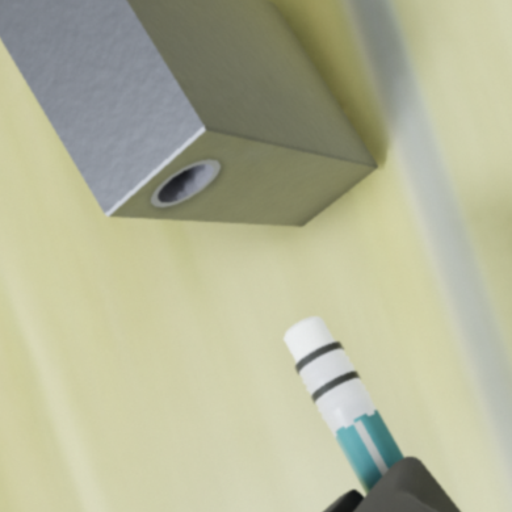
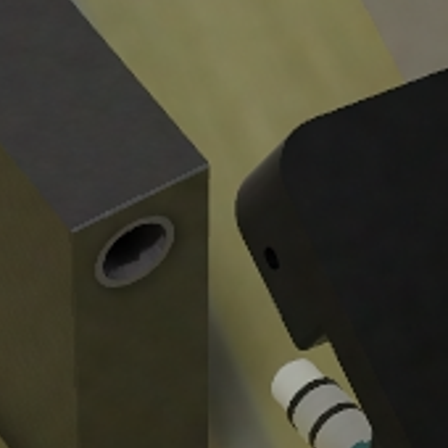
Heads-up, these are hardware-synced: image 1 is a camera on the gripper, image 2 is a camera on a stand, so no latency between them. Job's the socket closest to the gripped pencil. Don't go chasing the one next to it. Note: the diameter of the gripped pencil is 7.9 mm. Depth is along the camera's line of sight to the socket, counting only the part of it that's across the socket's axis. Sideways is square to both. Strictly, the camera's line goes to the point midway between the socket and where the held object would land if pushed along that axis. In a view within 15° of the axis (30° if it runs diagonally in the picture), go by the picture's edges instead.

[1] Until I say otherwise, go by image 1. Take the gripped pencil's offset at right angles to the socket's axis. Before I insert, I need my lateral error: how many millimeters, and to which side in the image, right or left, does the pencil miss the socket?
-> 4 mm, right
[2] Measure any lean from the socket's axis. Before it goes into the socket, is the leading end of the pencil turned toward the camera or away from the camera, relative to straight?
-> away
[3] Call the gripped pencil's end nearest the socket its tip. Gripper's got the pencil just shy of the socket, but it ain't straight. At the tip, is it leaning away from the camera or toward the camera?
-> Away
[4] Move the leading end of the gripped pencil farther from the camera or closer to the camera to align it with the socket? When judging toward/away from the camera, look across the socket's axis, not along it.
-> farther
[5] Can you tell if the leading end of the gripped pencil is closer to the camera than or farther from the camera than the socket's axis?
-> closer
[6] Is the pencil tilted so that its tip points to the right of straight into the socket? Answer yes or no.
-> yes
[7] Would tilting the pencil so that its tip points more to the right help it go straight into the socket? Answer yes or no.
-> no
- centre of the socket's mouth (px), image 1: [186, 183]
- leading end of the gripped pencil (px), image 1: [301, 325]
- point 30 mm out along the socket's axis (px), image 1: [282, 343]
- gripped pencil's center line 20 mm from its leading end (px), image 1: [365, 440]
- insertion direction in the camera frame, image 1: [-0.52, -0.85, 0.11]
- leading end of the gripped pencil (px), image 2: [289, 376]
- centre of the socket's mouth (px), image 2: [134, 251]
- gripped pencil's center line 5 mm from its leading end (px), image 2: [311, 400]
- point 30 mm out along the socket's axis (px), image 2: [257, 402]
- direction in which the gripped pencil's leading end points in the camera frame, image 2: [-0.50, -0.58, 0.64]
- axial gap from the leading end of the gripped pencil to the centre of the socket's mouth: 30 mm
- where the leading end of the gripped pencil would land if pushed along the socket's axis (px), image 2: [166, 227]
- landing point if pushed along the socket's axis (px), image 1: [201, 163]
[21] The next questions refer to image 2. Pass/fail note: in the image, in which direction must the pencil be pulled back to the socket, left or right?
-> Left
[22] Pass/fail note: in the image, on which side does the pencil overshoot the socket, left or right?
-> Right
